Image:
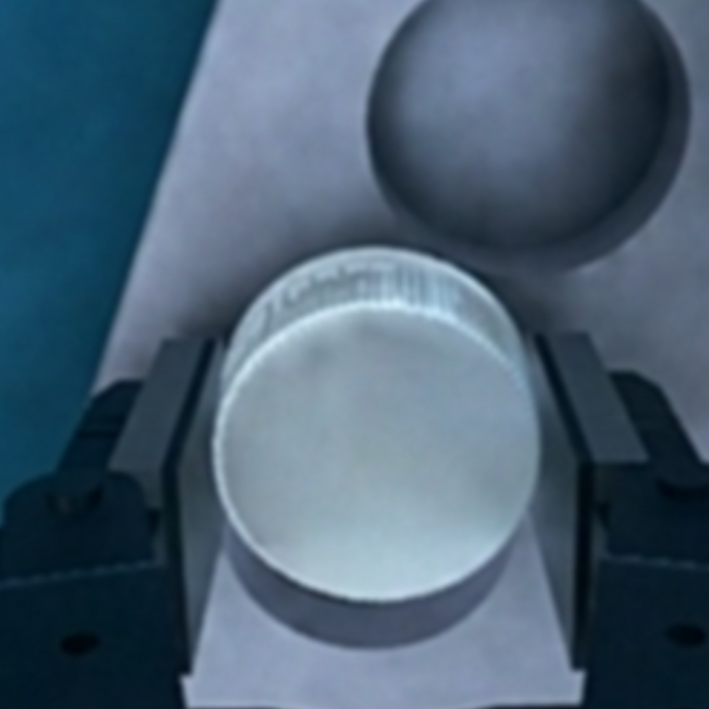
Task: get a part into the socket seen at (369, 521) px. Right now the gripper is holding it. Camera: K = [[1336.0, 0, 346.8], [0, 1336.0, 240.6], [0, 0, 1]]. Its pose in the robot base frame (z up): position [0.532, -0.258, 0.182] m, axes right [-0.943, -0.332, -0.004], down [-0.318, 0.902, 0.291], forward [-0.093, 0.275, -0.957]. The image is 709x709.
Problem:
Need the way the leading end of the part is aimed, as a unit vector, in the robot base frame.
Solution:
[-0.02, 0.01, -1.00]

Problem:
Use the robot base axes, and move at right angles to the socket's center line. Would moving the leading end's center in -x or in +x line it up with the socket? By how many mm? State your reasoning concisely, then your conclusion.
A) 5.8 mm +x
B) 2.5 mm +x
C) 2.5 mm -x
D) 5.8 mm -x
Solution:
Move right ≈ -1.3 mm, along [-0.93, -0.36, 0.00]
Move away from the camera ≈ 19.5 mm, along [-0.36, 0.93, 0.00]
x: -1.3 × -0.93 + 19.5 × -0.36 = -5.8 mm
Answer: D

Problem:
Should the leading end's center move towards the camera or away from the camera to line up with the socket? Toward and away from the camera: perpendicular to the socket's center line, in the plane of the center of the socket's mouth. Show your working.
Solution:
Leading end at (376,394), socket at (369,521)
Gap along the axis ≈ 4.9 mm
Pushed straight in, it lands at (375,379)
Its miss has a component of 142.2 px towards the camera
Scale that way ≈ 7.3 px/mm
Offset = 142.2 / 7.3 = 19.5 mm
Answer: Away

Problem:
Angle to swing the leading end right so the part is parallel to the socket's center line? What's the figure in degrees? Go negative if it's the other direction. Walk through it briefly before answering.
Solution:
Leading end at (376,394)
10 mm back along its center line: (376,429)
If it were straight, that would be at (377,430)
The difference has a component of 1.3 px left
At about 8.93 px/mm, that's 1.3 / 8.93 = 0.1 mm
Its back end leans asin(0.1 / 10) = 1° that way, so its leading end points right
Answer: -1

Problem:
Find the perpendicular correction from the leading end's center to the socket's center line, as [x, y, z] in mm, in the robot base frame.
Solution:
[-5.9, 18.6, 0.0]

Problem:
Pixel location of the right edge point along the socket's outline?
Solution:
(518,517)

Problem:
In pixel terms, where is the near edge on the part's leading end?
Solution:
(371,246)

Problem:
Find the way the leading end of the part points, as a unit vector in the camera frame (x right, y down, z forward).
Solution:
[0.02, -0.28, 0.96]
